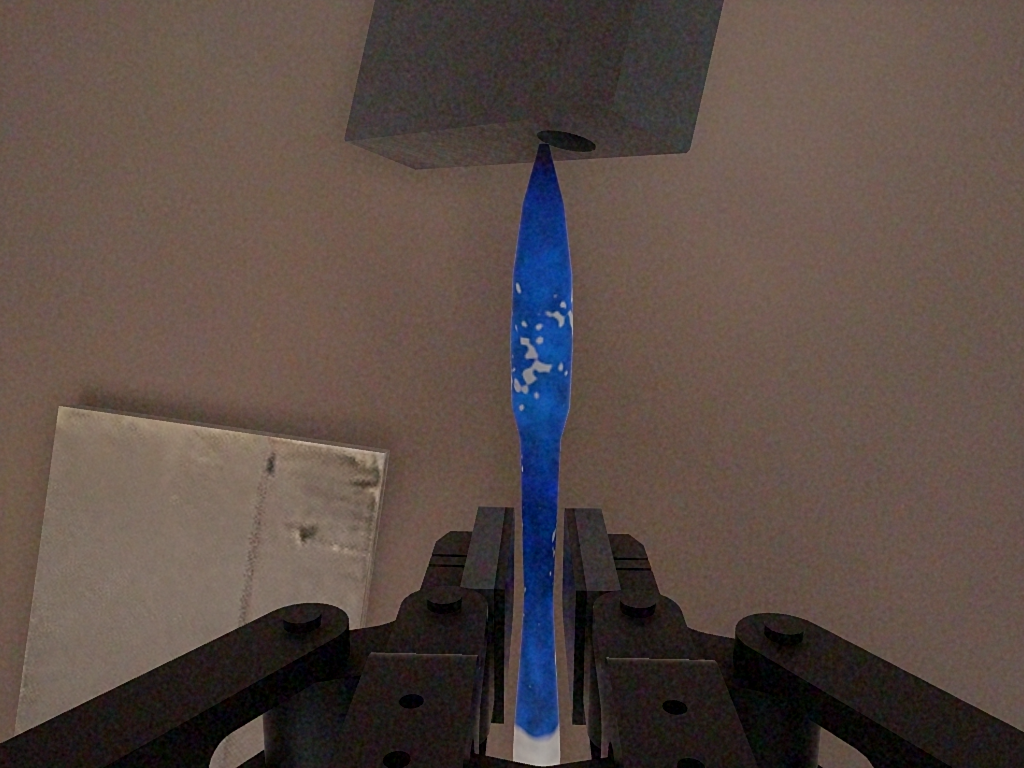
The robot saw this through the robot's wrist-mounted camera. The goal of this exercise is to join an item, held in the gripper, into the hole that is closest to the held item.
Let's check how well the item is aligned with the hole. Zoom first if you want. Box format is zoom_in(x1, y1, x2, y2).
zoom_in(420, 90, 670, 340)
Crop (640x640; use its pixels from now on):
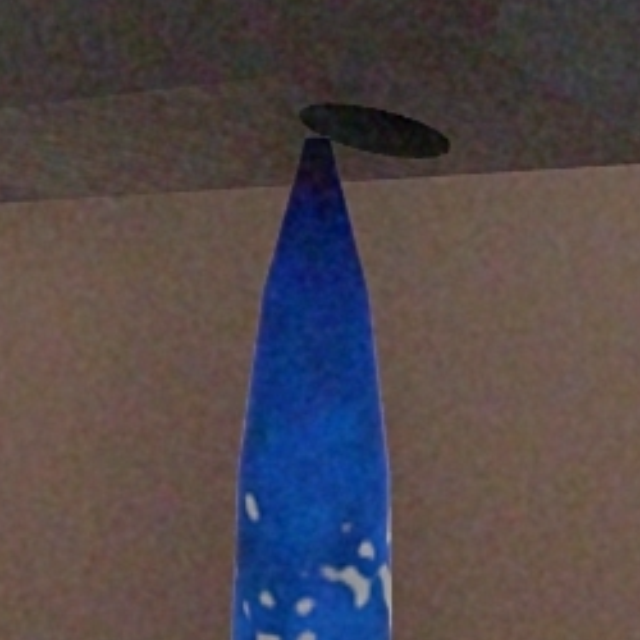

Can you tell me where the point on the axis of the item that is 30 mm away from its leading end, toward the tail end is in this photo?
[310, 587]

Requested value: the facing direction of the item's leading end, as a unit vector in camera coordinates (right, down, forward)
[0.01, -0.97, -0.24]

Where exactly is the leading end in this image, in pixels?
[317, 136]

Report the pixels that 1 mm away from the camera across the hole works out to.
4.4

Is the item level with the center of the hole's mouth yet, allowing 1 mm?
Yes

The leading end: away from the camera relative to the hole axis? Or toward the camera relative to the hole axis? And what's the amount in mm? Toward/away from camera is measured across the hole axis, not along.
Away, 2.1 mm

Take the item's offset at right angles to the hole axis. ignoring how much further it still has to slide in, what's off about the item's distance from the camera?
it's too far

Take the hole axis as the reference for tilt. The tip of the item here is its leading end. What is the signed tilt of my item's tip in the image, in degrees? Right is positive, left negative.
-12.2°

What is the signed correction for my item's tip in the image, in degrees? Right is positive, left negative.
12.2°

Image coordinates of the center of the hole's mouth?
[374, 131]

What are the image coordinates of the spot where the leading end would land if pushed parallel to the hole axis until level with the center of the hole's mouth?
[319, 128]

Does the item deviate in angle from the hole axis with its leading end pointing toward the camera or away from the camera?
Toward

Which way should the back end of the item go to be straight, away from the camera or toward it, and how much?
Toward the camera, 12.9 degrees.
